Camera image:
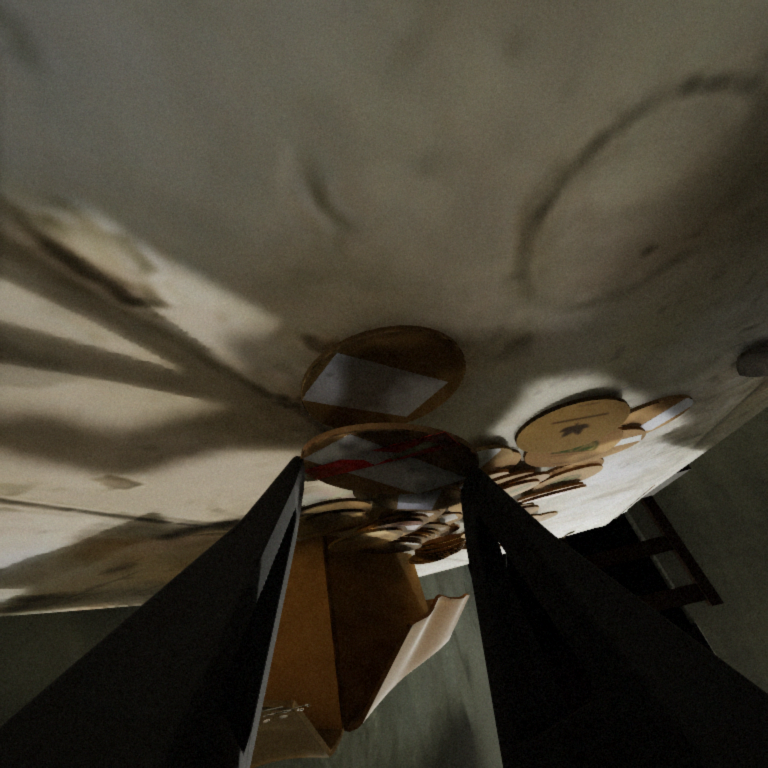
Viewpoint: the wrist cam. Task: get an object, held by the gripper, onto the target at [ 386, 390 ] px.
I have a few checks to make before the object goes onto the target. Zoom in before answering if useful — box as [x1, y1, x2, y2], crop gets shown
[220, 270, 550, 600]
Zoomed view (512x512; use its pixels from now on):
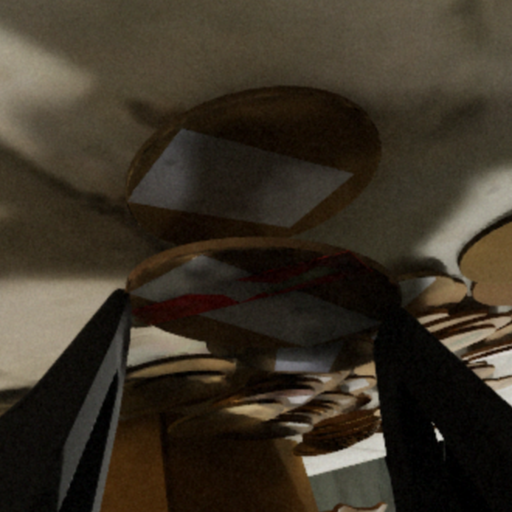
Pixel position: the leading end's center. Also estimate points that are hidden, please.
(262, 299)
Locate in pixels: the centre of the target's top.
(257, 187)
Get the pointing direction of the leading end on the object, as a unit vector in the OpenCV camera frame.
[0.03, -0.82, 0.56]
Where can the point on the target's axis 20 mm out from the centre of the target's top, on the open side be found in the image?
(279, 270)
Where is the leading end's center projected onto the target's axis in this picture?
(281, 277)
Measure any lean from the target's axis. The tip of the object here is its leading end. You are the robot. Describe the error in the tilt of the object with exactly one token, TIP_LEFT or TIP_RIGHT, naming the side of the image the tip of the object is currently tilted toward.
TIP_RIGHT
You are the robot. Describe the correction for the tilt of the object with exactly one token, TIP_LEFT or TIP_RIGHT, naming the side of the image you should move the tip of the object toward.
TIP_LEFT
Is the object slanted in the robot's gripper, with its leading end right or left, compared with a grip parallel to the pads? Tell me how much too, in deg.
Hard to tell from this view: probably between 25.0 degrees left and 9.0 degrees right. A closer look or another angle would help.
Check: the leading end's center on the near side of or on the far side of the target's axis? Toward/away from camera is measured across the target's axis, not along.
Far side
